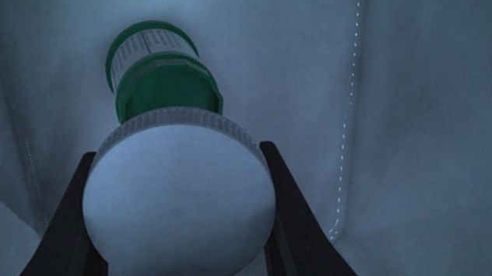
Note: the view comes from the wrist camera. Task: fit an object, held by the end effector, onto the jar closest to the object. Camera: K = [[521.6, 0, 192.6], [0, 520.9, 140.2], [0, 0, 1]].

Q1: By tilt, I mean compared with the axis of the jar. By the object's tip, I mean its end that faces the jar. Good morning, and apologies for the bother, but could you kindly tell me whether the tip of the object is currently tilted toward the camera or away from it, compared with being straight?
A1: Away

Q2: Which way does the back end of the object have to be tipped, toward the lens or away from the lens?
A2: Away from the lens

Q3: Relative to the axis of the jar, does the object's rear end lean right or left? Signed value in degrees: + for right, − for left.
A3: -9.2

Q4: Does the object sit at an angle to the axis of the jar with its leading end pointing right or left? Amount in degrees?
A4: Right, 9.2°

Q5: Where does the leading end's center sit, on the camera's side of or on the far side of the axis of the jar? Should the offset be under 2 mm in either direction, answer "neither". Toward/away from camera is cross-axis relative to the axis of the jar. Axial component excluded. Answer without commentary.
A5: Camera's side

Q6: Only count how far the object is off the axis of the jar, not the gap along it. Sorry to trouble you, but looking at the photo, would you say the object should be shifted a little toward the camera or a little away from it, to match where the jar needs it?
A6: away

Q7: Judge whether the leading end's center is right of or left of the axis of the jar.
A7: Left

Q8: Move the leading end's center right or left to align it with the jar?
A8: Right

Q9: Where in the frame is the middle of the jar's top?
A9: (172, 114)

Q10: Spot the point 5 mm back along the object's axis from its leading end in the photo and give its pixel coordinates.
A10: (179, 203)

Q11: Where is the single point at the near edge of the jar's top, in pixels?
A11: (155, 67)

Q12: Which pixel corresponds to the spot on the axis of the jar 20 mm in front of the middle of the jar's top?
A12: (184, 141)

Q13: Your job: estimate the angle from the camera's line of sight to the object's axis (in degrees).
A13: 29.2°

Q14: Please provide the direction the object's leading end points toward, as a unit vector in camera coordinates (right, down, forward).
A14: [-0.02, -0.40, 0.92]

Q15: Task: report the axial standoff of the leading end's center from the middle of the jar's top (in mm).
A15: 58.6 mm

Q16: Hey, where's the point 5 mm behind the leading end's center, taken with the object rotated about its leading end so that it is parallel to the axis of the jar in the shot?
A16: (184, 204)

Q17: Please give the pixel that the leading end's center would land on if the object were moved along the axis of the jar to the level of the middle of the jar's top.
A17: (146, 96)
